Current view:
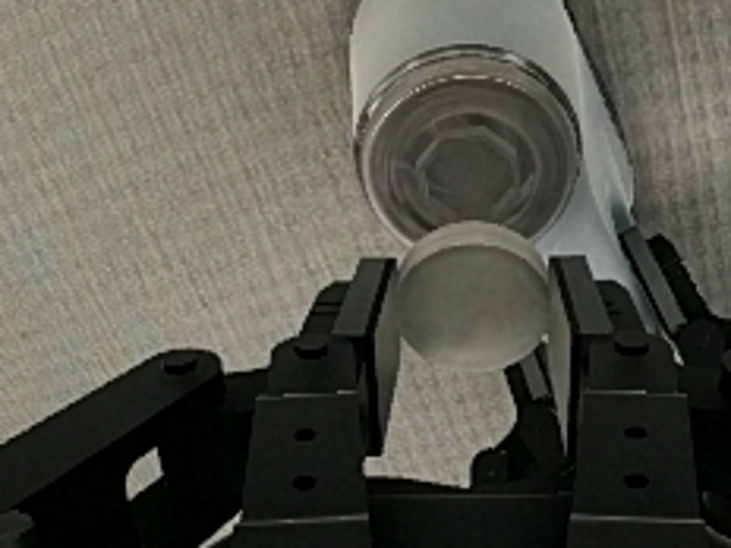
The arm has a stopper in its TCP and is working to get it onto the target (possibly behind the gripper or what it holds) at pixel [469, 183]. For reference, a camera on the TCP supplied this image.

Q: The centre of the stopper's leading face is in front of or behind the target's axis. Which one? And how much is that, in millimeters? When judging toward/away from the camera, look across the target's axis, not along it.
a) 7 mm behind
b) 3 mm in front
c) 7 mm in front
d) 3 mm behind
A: a
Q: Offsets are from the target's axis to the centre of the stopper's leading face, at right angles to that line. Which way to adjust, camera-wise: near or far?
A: Near.
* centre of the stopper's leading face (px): [473, 288]
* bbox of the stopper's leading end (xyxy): [396, 221, 548, 349]
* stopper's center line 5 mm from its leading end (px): [473, 302]
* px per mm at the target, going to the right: 4.4
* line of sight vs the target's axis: 26.1°
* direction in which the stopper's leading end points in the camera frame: [-0.01, -0.40, 0.92]
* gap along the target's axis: 33 mm
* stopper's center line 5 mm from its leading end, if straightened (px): [473, 302]
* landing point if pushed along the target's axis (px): [470, 210]
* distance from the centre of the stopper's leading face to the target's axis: 7 mm
